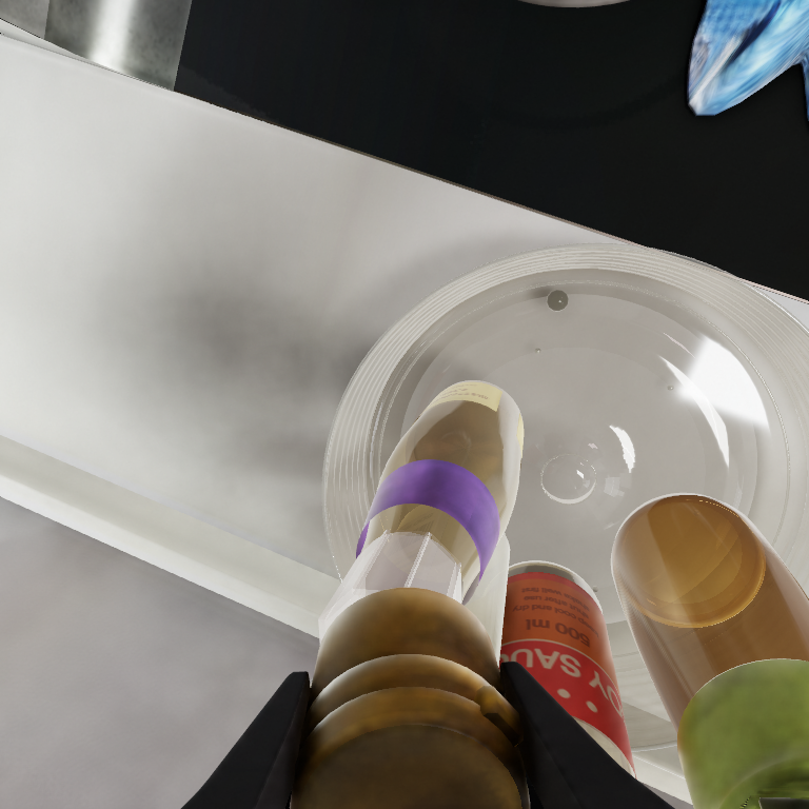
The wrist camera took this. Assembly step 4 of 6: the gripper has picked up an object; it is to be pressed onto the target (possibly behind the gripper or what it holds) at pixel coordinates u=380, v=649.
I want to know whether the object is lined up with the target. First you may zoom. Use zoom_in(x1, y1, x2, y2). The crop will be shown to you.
zoom_in(230, 449, 590, 809)
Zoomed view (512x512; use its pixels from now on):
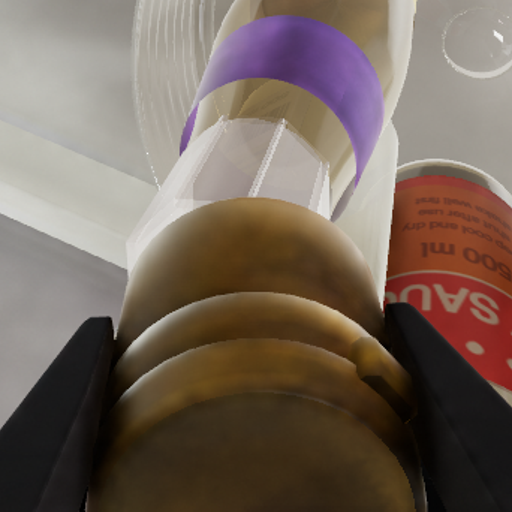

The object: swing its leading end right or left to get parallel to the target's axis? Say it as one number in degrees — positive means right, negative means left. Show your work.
Leading end at [250, 307]
30 mm back along its center line: [256, 502]
If it were straight, that would be at [187, 493]
The difference has a component of 67.4 px right
At about 10.21 px/mm, that's 67.4 / 10.21 = 6.6 mm
Its rear end leans asin(6.6 / 30) = 13° that way, so its leading end points left
Answer: 13

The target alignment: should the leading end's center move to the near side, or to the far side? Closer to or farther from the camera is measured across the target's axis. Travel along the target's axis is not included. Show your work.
Leading end at [250, 307], target at [214, 285]
Gap along the axis ≈ 7.4 mm
Pushed straight on, it lands at [261, 275]
Its miss has a component of 28.1 px to the near side
Scale that way ≈ 5.98 px/mm
Offset = 28.1 / 5.98 = 4.7 mm
Answer: Far side
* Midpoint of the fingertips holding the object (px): [250, 350]
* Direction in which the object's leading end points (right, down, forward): [-0.02, -0.22, 0.98]
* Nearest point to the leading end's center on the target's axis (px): [200, 317]
